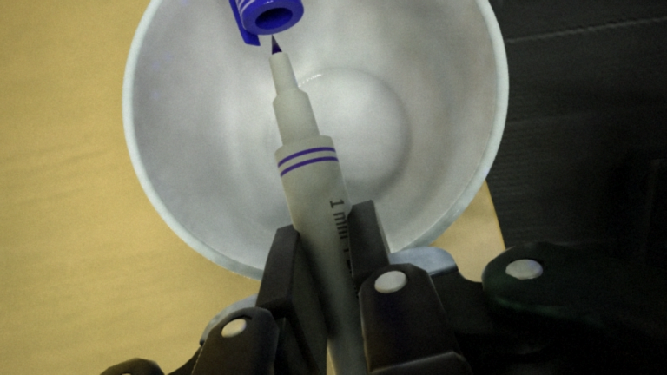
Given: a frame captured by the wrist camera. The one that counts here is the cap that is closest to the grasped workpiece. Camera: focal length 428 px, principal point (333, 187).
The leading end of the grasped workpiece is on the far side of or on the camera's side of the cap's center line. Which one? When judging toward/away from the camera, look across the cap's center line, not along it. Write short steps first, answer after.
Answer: Leading end at (271, 32), cap at (274, 18)
Gap along the axis ≈ 4.7 mm
Pushed straight in, it lands at (266, 17)
Its miss has a component of 3.4 px towards the camera
Scale that way ≈ 1.8 px/mm
Offset = 3.4 / 1.8 = 1.9 mm
Answer: camera's side

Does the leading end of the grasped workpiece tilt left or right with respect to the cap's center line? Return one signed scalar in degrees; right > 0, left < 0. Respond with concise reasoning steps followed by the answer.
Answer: Leading end at (271, 32)
50 mm back along its center line: (319, 201)
If it were straight, that would be at (323, 202)
The difference has a component of 3.7 px left
At about 3.79 px/mm, that's 3.7 / 3.79 = 1.0 mm
Its tail end leans asin(1.0 / 50) = 1° that way, so its leading end points right
Answer: 1

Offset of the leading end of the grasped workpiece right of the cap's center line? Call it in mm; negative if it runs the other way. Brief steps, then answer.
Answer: Leading end at (271, 32), cap at (274, 18)
Gap along the axis ≈ 4.7 mm
Pushed straight in, it lands at (266, 17)
Its miss has a component of 6.6 px left
Scale that way ≈ 3.52 px/mm
Offset = 6.6 / 3.52 = 1.9 mm
Answer: -1.9

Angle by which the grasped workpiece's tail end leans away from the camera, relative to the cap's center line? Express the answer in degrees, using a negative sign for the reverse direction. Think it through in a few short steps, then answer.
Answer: If it were straight, the grasped workpiece would be seen about 63° from end-on
It's seen about 57° from end-on
Its tail end leans 63 - 57 = 6° towards the camera, so its leading end points away from the camera
Answer: -6
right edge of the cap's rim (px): (292, 13)
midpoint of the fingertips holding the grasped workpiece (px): (336, 248)
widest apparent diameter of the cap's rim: 38 px
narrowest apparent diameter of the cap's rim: 19 px
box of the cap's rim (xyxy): [255, 7, 292, 29]
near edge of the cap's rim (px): (271, 8)
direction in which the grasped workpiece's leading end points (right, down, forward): [-0.27, -0.94, 0.20]
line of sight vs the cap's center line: 62 deg
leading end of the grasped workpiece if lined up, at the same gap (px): (278, 33)
